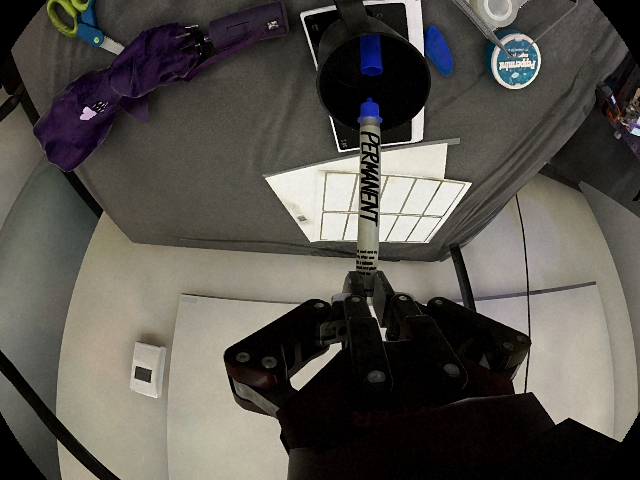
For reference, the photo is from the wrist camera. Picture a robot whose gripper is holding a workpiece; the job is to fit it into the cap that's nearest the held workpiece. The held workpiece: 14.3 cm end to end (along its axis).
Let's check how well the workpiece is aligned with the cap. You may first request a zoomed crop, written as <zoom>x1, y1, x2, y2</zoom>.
<zoom>310, 10, 440, 140</zoom>
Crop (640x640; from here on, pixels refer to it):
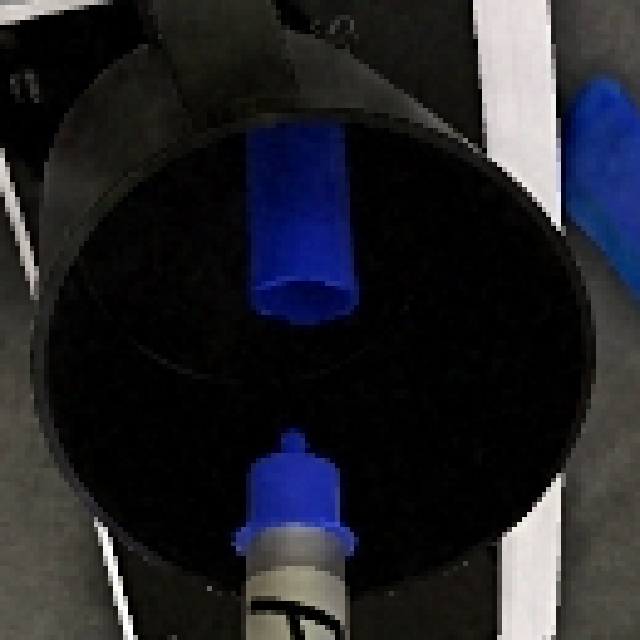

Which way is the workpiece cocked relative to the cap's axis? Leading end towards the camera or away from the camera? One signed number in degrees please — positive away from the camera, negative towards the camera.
10

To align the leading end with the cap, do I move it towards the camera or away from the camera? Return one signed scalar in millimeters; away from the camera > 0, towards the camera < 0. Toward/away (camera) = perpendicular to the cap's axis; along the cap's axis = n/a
10.1
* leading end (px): (292, 430)
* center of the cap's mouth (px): (303, 300)
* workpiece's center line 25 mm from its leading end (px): (295, 575)
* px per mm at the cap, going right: 6.1
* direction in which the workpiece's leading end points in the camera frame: [0.04, -1.00, -0.04]
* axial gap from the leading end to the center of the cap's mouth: 28.2 mm
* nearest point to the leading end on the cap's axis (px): (308, 452)
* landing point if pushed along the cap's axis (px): (287, 272)
